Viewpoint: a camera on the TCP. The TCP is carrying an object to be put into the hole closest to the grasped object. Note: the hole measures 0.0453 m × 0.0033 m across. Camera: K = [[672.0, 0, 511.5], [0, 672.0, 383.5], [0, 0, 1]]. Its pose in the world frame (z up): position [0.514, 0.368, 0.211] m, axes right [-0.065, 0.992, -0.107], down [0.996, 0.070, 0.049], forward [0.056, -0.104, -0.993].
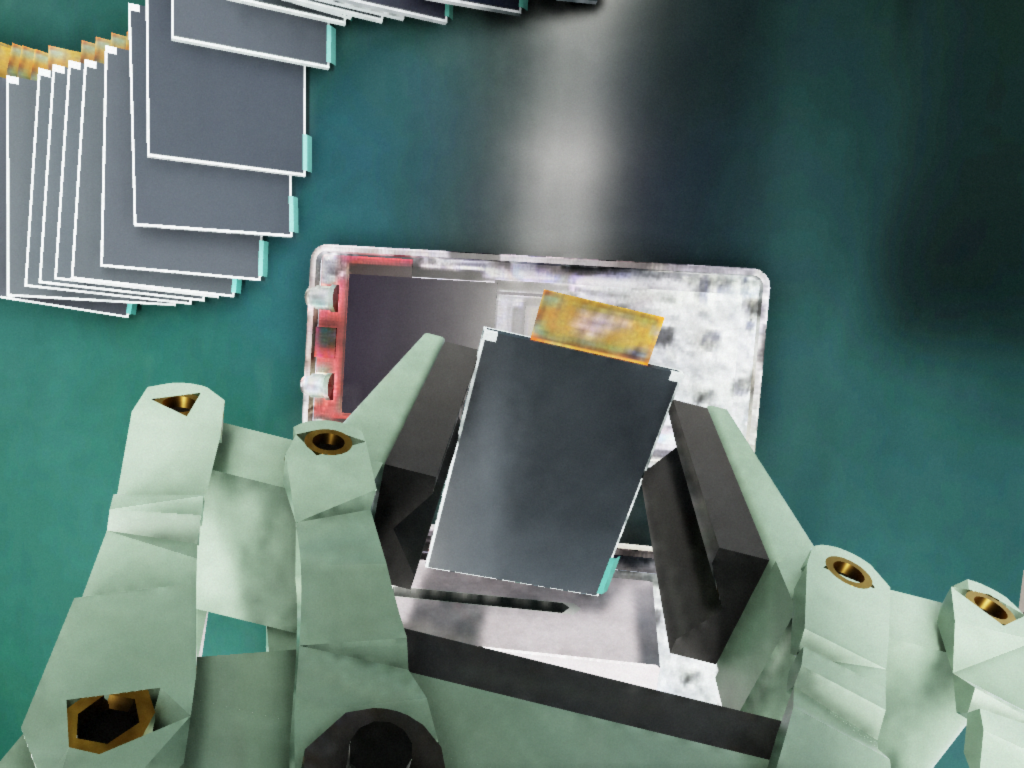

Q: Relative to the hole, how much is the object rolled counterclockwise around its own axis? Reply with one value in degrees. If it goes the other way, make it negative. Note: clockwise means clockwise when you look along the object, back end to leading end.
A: +9

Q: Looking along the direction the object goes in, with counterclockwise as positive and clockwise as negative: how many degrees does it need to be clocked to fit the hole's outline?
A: -9°

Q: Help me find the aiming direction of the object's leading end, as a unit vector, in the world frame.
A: [0.92, -0.21, -0.32]

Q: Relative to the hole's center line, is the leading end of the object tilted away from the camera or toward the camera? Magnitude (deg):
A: Toward, 5°

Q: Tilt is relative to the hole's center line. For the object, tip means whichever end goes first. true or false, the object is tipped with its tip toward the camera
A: true

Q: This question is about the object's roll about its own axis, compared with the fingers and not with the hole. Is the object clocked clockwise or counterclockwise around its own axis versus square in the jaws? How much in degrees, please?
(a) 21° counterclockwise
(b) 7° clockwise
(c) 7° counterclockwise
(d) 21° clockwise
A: c

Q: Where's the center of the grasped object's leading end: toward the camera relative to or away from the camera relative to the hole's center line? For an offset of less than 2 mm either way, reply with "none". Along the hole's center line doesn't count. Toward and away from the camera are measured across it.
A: Toward

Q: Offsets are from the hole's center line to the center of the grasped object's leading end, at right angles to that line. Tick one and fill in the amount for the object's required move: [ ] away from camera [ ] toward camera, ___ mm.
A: Away from camera, 5 mm

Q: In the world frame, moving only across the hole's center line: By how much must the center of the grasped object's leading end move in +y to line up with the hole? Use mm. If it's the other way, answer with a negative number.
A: -10

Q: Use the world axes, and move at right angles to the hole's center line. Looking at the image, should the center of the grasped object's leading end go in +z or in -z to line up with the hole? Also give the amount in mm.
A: -z, 3 mm

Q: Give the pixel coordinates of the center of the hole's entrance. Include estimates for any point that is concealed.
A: (479, 599)

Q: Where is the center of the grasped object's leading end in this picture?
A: (516, 581)

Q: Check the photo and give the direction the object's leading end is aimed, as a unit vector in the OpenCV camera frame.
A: [-0.23, 0.89, 0.39]

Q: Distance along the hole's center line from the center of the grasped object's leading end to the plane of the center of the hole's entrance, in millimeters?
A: 11 mm

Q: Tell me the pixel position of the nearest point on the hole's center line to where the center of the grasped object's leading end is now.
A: (478, 568)

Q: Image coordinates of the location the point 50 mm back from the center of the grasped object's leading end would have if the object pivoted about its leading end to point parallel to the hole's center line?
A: (520, 400)

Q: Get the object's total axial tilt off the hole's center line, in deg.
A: 14°
